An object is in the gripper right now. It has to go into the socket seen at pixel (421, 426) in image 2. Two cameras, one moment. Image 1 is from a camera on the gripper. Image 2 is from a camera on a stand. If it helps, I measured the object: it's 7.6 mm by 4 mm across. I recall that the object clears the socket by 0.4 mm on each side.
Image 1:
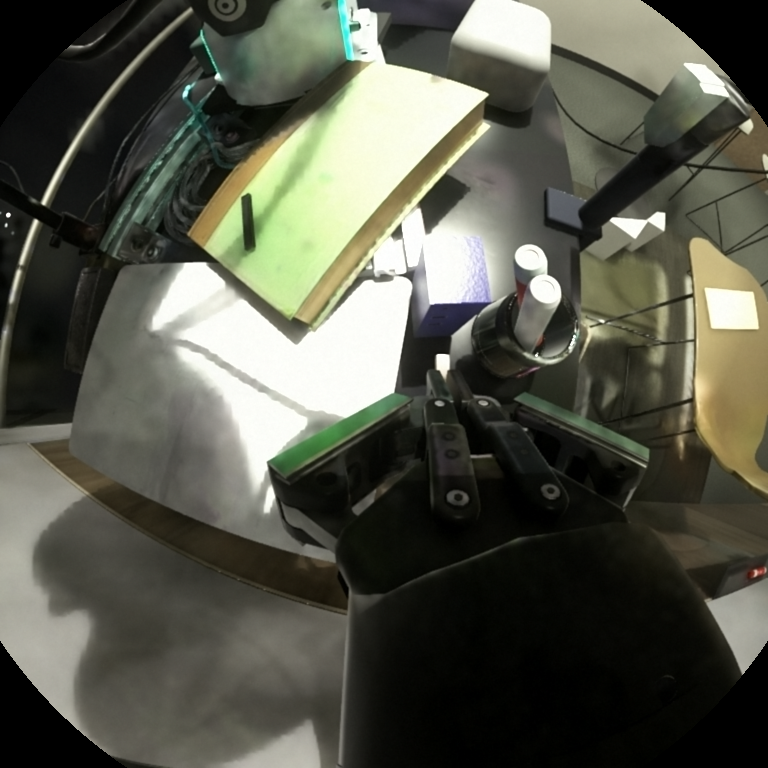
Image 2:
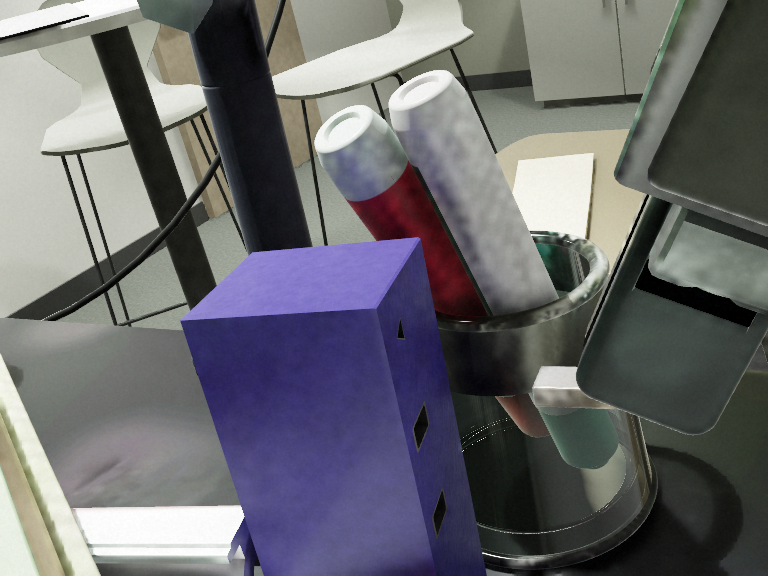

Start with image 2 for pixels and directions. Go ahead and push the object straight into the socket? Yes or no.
No. Swing the object's rear end 3 deg toward the top of the picture and 4 deg away from the viewer, pivoting on its leading end. Shift the object 6.8 mm toward the bottom of the picture and 6.4 mm away from the viewer. Then guide it straight in.
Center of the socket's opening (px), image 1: [439, 317]
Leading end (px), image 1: [442, 354]
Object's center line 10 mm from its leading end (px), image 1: [442, 373]
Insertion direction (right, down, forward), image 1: [-0.07, -1.00, 0.02]
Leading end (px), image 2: [537, 385]
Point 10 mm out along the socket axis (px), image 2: [473, 425]
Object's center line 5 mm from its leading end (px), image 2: [566, 386]
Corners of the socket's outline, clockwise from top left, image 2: [424, 403], [428, 424], [418, 449], [413, 428]
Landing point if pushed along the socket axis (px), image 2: [409, 389]
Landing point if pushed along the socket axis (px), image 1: [438, 313]
